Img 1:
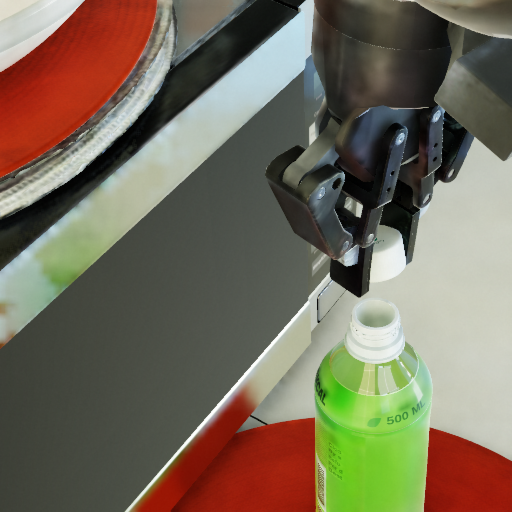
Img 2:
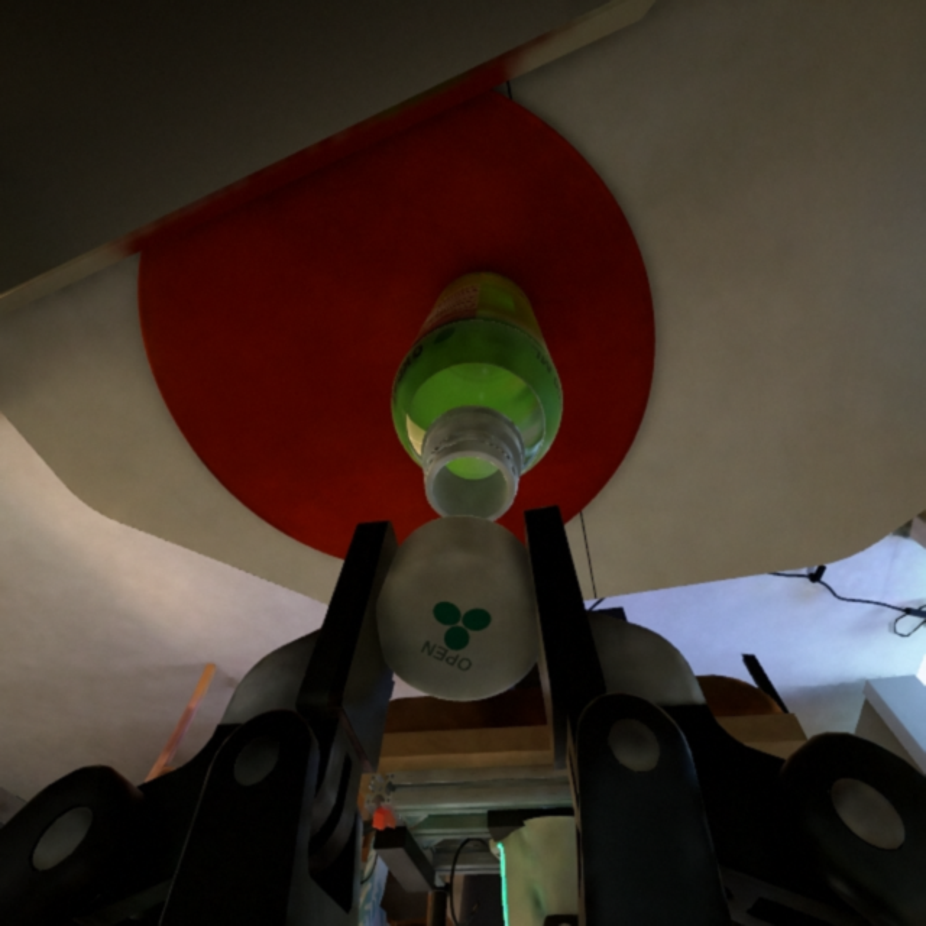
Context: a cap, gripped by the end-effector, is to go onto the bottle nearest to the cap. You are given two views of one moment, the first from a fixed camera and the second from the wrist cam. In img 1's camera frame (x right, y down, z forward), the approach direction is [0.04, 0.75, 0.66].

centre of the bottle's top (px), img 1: [375, 313]
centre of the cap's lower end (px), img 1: [376, 267]
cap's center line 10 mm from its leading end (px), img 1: [374, 251]
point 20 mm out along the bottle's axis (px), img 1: [376, 285]
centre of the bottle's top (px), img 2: [470, 490]
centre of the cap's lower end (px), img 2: [463, 579]
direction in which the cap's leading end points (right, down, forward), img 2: [0.05, -0.27, 0.96]
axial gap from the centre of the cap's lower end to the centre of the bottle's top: 33 mm
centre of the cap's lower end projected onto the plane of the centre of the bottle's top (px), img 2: [469, 491]
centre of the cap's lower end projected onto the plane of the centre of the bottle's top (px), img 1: [375, 313]
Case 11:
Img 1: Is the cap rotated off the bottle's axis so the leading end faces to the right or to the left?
right
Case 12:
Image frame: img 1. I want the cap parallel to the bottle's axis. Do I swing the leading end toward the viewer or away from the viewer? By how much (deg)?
away, 11°
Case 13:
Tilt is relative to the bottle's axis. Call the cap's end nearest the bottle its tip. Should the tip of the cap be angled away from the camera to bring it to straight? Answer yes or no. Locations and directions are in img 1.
yes
